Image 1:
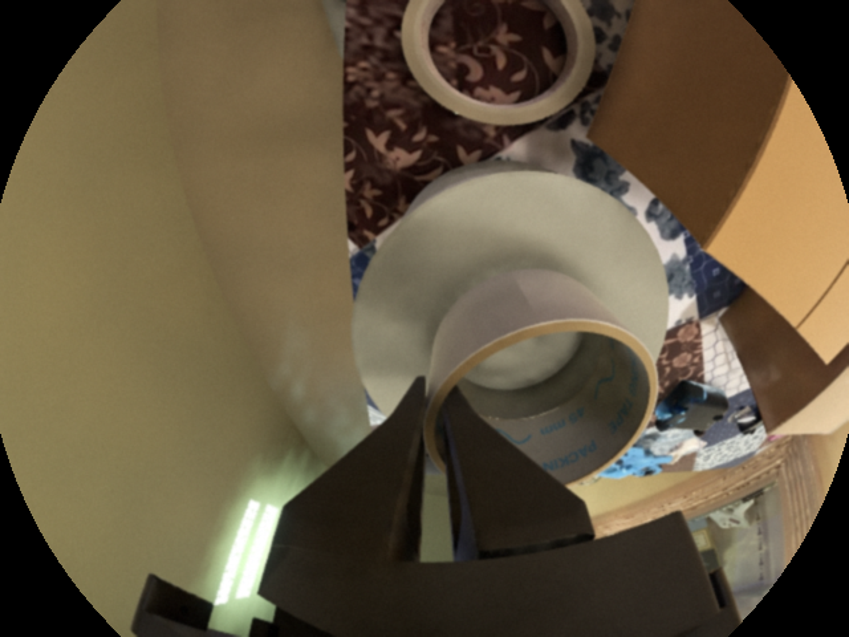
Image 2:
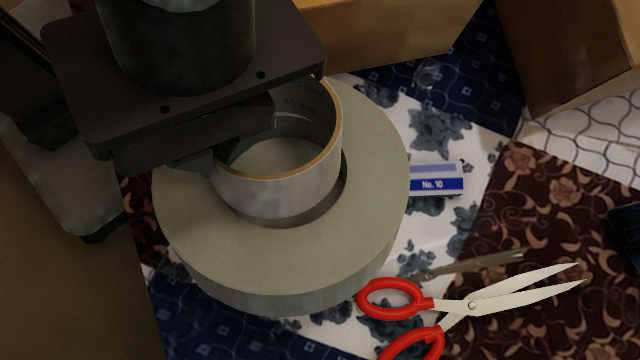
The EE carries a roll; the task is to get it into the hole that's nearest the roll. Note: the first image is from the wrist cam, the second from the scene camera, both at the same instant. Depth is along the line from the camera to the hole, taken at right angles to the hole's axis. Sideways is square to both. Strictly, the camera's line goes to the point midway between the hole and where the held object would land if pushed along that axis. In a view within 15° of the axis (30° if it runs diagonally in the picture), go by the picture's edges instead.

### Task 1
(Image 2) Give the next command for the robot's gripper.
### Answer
Shift the roll 3.2 mm right and 2.8 mm to the near side. Then push it straight in.
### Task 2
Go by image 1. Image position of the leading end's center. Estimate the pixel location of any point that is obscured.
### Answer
[524, 359]
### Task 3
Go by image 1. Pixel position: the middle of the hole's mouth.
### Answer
[524, 356]
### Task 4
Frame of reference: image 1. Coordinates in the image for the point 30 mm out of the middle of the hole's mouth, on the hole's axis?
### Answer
[538, 398]
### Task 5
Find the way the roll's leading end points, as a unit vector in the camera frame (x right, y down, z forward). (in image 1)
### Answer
[0.09, -0.43, 0.90]
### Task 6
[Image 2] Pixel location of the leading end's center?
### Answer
[275, 159]
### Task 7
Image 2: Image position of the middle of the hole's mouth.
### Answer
[281, 168]
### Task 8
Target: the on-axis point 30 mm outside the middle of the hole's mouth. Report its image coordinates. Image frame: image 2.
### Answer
[278, 143]
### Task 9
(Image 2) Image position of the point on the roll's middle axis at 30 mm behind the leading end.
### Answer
[271, 132]
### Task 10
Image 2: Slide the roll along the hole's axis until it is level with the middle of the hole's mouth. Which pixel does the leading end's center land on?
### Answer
[276, 165]
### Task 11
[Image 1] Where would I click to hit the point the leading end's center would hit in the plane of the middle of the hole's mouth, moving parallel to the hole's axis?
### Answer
[521, 349]
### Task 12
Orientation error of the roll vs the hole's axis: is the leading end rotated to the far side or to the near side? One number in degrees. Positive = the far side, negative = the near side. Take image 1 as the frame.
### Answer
1
